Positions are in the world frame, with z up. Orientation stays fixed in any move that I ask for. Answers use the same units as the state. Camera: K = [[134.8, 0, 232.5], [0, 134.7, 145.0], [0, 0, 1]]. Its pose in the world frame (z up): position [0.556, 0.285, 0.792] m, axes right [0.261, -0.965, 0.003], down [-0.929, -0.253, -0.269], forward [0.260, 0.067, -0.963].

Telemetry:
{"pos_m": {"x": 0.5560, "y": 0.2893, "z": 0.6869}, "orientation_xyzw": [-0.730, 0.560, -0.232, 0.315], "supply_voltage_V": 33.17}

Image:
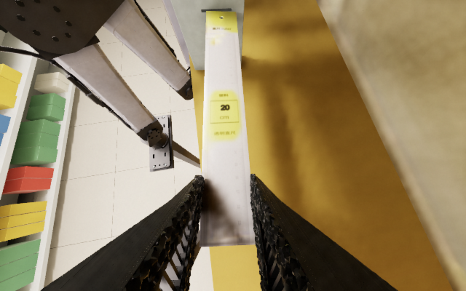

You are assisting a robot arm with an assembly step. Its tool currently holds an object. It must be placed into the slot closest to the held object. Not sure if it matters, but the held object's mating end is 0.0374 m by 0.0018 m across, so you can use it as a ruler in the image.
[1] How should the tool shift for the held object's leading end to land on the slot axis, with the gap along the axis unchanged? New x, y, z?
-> {"x": 0.5542, "y": 0.2949, "z": 0.6872}
